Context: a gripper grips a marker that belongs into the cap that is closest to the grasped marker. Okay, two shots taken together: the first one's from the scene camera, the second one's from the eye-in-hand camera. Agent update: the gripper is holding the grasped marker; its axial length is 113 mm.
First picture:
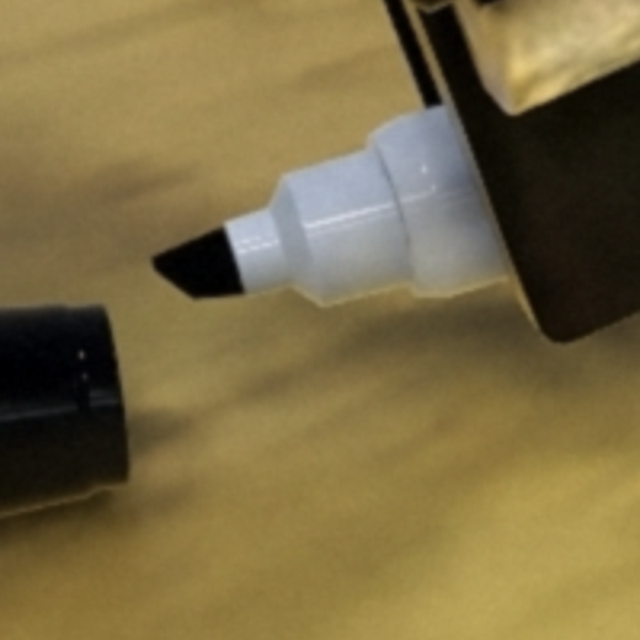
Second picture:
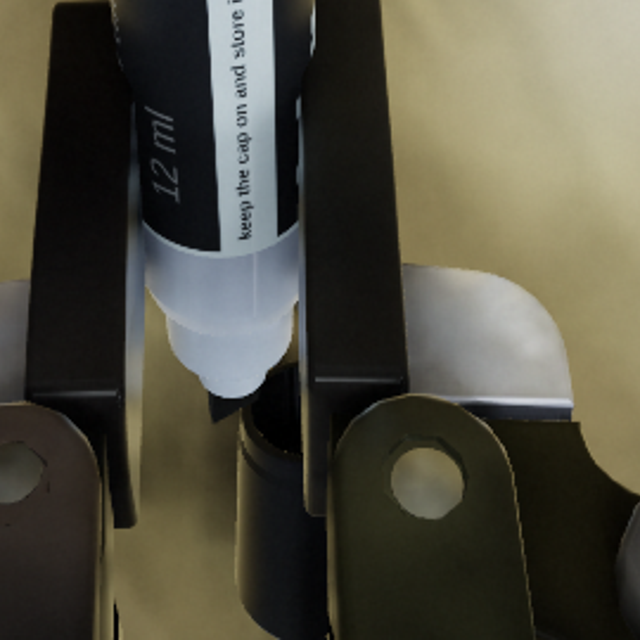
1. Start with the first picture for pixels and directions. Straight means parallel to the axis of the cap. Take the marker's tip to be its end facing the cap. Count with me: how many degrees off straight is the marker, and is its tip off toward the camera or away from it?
7 degrees, away from the camera.

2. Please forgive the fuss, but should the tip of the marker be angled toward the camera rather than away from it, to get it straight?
Yes

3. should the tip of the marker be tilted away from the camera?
no

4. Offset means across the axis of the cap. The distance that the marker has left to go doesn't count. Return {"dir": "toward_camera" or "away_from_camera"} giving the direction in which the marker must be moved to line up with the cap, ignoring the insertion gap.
{"dir": "toward_camera"}

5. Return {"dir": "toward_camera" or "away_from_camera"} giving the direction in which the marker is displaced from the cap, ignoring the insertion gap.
{"dir": "away_from_camera"}

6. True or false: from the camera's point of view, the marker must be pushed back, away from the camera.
False

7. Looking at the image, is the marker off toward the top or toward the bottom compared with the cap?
It's off toward the top of the image.

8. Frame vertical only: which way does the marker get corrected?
Toward the bottom

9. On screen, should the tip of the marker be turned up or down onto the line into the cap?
up

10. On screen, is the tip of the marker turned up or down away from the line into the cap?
down
